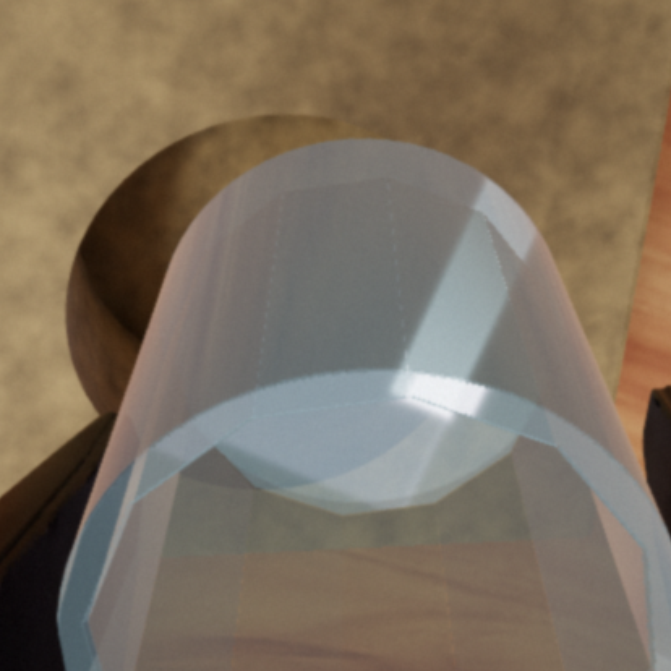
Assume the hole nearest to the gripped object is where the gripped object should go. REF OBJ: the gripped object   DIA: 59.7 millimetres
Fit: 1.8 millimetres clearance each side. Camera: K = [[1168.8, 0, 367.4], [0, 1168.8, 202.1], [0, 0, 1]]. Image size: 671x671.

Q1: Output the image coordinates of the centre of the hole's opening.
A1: [279, 313]
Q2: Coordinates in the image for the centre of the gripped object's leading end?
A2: [362, 331]
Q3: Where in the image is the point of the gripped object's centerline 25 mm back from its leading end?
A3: [365, 420]
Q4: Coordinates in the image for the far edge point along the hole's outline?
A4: [335, 476]
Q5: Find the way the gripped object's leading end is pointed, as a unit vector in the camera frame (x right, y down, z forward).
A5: [-0.02, -0.35, 0.93]
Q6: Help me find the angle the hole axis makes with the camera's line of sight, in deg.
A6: 27.2
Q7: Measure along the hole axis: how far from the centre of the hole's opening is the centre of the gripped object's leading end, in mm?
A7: 8.7 mm
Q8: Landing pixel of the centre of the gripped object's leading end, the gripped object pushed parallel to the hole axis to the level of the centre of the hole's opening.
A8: [352, 305]
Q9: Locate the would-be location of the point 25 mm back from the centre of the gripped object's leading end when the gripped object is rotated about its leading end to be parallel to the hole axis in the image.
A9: [398, 420]
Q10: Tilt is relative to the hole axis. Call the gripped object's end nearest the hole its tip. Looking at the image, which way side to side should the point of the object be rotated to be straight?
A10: Left
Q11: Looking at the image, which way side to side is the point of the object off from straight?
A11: Right
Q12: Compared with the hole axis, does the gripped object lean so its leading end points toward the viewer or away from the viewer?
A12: away
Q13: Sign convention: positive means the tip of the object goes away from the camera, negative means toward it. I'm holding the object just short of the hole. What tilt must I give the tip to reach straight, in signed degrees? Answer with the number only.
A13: -3.0
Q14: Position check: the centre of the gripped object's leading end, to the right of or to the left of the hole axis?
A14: right
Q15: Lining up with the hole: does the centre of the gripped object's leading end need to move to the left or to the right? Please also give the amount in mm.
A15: 11.0 mm left
